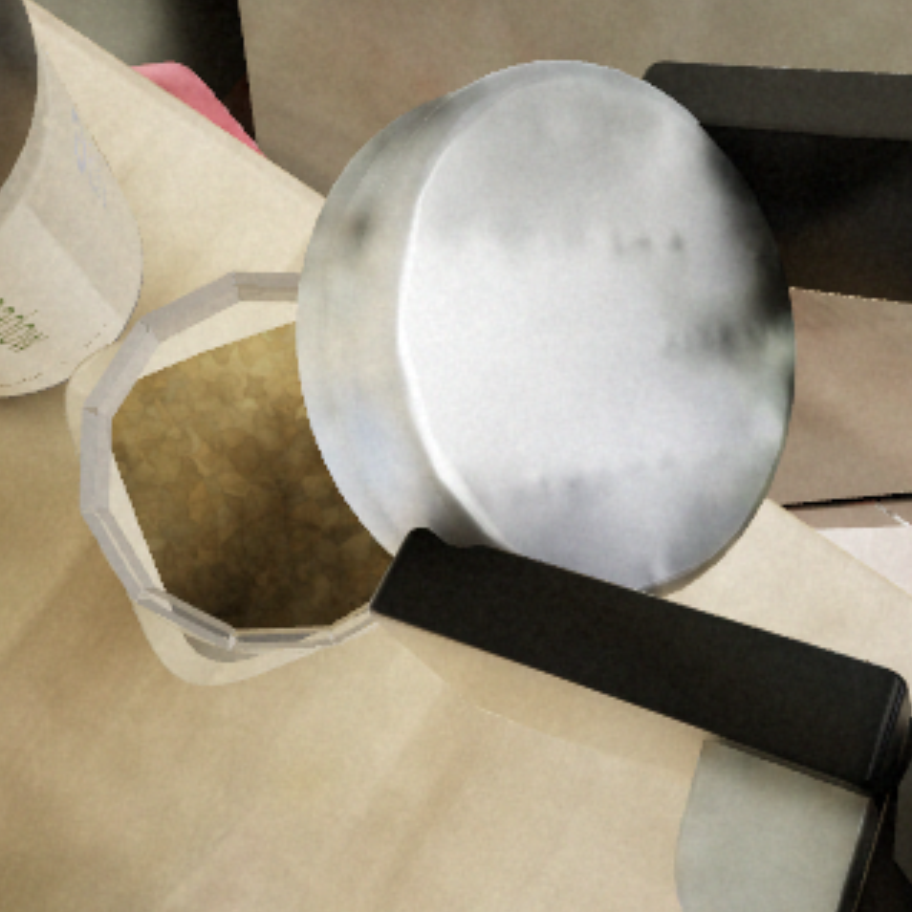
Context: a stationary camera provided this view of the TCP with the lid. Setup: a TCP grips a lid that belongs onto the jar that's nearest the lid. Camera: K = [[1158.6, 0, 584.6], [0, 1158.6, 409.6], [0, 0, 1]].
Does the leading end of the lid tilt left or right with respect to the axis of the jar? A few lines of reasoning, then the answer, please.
Leading end at (534,348)
10 mm back along its center line: (612,333)
If it were straight, that would be at (558,326)
The difference has a component of 57.1 px right
At about 12.53 px/mm, that's 57.1 / 12.53 = 4.6 mm
Its rear end leans asin(4.6 / 10) = 27° that way, so its leading end points left
Answer: left
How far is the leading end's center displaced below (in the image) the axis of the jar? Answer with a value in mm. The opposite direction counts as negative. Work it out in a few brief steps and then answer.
Leading end at (534,348), jar at (283,455)
Gap along the axis ≈ 22.3 mm
Pushed straight on, it lands at (495,384)
Its miss has a component of 76.5 px up in the image
Scale that way ≈ 9.8 px/mm
Offset = 76.5 / 9.8 = 7.8 mm
Answer: -7.8
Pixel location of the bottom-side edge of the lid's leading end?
(530,611)
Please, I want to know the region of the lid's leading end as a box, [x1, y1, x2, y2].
[295, 93, 713, 607]
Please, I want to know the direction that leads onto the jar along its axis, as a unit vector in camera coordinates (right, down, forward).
[-0.23, 0.12, 0.97]
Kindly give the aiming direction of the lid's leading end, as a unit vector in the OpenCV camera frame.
[-0.64, 0.08, 0.76]
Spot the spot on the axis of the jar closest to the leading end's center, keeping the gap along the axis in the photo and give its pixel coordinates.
(276,433)
